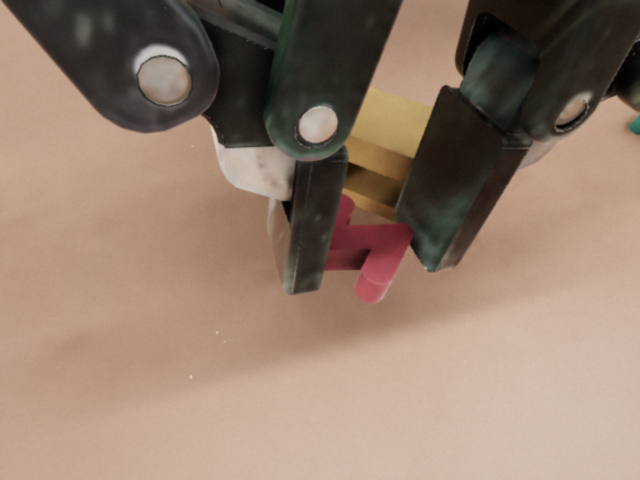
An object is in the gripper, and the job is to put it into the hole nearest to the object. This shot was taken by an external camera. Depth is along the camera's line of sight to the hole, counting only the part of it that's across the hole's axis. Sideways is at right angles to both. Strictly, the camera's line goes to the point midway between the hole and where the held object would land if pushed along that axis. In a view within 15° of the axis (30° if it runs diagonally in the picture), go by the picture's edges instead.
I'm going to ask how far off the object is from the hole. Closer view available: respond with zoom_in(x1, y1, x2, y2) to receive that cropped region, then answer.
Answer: zoom_in(280, 90, 480, 290)
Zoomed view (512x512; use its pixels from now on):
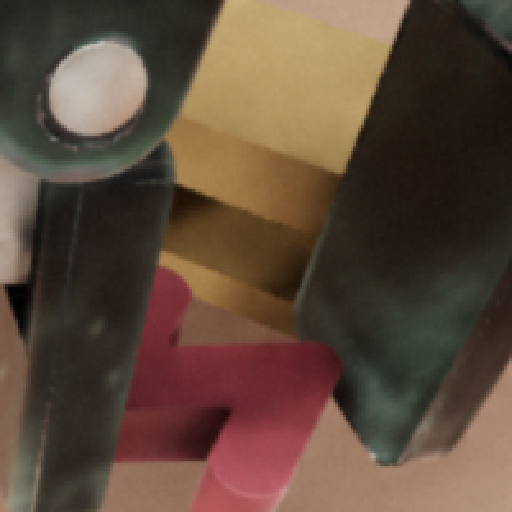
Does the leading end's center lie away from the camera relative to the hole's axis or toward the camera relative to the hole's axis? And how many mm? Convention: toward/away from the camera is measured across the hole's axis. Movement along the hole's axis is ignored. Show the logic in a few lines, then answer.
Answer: Leading end at (232,328), hole at (233,243)
Gap along the axis ≈ 11.0 mm
Pushed straight in, it lands at (268,274)
Its miss has a component of 5.9 px away from the camera
Scale that way ≈ 7.19 px/mm
Offset = 5.9 / 7.19 = 0.8 mm
So: Away, 0.8 mm
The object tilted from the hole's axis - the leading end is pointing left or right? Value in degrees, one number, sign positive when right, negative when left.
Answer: -2
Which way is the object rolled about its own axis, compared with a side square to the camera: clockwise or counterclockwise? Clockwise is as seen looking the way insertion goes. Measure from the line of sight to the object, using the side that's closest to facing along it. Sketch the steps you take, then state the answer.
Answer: Across its leading end, its midline runs from (136,284) to (332,374)
Square to the camera, that would run from (139,275) to (326,383)
So it's rolled about 7° counterclockwise
So: Counterclockwise
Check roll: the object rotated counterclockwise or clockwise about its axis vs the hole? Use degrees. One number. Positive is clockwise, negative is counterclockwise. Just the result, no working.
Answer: +4
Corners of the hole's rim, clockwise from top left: (139,169), (351,250), (326,316), (128,236)
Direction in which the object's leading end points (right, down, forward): [0.44, -0.64, 0.64]
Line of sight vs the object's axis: 44°
